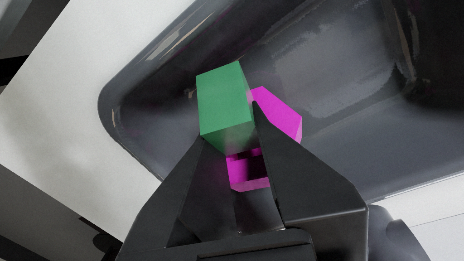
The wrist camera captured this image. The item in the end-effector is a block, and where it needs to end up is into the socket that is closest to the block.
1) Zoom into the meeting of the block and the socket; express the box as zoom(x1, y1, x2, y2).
zoom(200, 80, 310, 190)
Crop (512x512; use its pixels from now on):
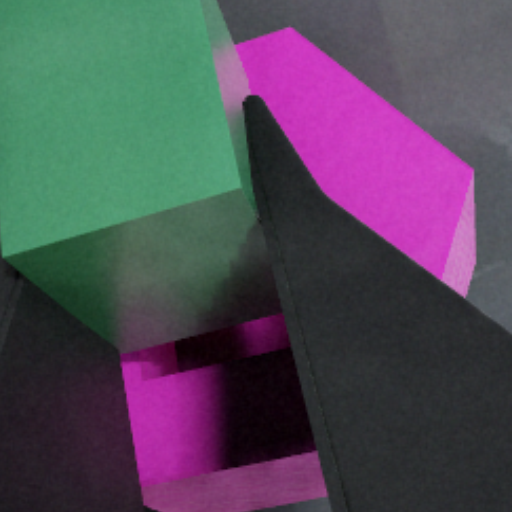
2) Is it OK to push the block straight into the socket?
Not yet. Move the block 1 mm right and 1 mm toward the bottom of the picture. Then push it straight in.
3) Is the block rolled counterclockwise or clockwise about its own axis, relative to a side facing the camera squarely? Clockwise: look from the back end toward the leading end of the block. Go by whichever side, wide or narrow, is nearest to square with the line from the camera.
clockwise
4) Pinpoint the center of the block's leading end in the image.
(186, 209)
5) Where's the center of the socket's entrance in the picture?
(208, 239)
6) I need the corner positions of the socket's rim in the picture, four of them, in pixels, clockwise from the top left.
(113, 155), (269, 108), (322, 339), (142, 381)
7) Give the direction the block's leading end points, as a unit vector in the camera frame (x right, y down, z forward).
[0.32, 0.40, 0.86]
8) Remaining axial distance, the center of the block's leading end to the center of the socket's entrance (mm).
8 mm
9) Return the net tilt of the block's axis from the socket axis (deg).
1
